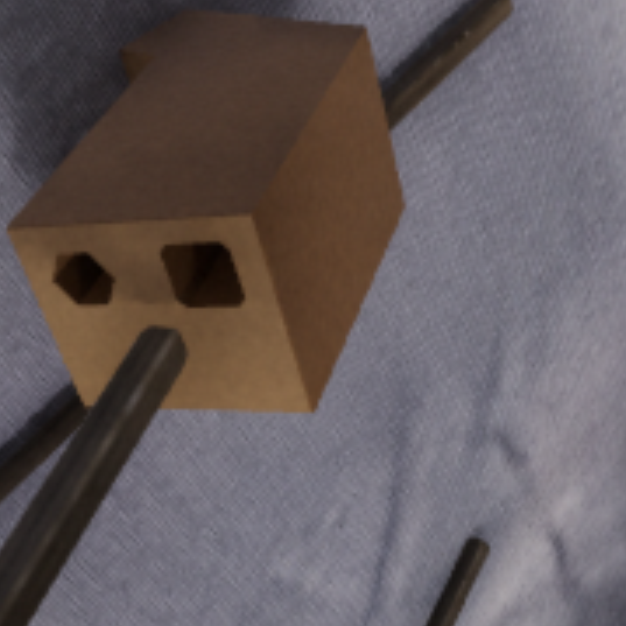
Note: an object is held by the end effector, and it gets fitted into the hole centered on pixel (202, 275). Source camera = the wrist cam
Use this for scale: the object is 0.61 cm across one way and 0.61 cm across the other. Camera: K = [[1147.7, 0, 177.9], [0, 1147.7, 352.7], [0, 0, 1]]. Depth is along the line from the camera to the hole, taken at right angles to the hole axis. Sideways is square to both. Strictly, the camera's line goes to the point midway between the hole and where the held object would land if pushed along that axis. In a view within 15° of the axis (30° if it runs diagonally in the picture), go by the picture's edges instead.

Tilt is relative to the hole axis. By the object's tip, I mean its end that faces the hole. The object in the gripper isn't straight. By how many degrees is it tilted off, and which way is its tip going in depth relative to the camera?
8°, tip toward the camera

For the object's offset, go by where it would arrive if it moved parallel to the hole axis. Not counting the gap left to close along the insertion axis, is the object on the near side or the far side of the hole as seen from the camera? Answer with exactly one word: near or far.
far

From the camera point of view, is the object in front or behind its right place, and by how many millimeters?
Behind, 7.1 mm
